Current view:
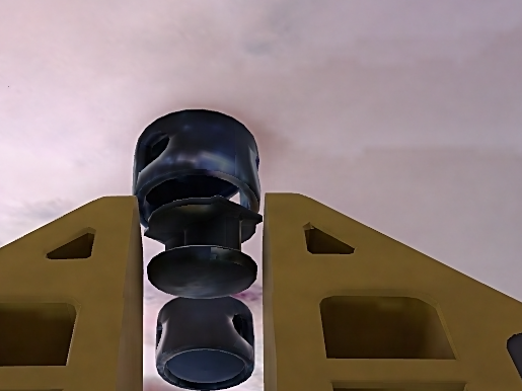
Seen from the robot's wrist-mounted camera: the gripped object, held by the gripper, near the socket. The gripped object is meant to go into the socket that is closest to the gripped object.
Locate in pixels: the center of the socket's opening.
[196, 209]
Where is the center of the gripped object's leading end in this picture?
[202, 221]
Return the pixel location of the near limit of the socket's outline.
[196, 176]
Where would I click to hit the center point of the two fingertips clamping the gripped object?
[201, 213]
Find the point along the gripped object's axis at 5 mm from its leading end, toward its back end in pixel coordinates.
[202, 258]
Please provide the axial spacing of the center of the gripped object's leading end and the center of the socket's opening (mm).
3
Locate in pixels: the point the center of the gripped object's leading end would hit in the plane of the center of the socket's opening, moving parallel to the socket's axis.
[202, 198]
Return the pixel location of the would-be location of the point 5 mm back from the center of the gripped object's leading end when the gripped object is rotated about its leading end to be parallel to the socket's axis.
[202, 255]
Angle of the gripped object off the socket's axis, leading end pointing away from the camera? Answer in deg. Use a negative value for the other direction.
-11
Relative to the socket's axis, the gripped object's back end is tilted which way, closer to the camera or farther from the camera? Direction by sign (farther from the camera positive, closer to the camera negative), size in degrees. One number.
11
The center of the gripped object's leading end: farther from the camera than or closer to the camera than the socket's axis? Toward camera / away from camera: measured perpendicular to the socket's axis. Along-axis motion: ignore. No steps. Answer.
closer
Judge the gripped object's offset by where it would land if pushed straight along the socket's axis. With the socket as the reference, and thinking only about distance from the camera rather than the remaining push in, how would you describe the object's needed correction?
Further from the camera
